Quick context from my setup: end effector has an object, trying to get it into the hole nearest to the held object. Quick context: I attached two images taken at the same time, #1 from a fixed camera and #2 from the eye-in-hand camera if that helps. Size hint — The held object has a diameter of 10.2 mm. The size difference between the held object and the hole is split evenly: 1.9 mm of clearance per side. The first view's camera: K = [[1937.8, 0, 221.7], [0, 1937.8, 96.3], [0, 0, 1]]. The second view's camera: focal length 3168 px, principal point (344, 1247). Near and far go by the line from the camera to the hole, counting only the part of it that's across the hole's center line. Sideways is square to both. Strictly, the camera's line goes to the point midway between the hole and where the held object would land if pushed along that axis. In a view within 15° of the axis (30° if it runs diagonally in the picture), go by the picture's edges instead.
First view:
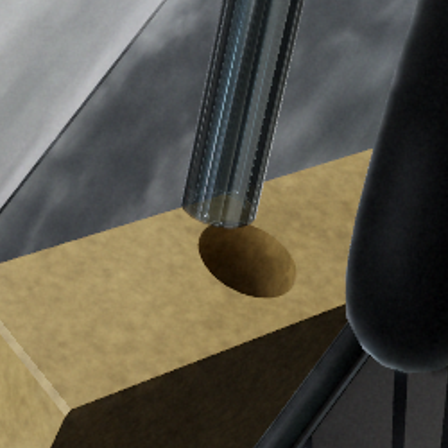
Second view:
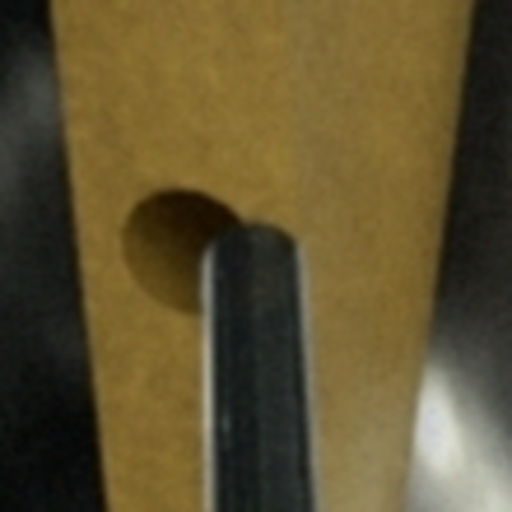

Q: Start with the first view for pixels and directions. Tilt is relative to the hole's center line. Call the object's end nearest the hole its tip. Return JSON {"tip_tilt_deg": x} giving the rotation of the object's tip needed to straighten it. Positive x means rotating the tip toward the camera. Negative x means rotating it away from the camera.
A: {"tip_tilt_deg": -7.0}

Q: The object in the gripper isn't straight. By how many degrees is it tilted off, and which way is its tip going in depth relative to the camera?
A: 7.0°, tip toward the camera

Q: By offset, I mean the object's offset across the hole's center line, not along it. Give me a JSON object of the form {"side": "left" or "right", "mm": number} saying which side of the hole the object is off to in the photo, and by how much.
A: {"side": "left", "mm": 6.5}

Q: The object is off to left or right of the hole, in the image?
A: Left

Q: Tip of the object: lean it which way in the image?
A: Left

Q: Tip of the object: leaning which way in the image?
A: Right

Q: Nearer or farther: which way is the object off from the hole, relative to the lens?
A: Farther

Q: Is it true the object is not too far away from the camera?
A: No

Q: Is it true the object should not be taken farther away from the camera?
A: Yes
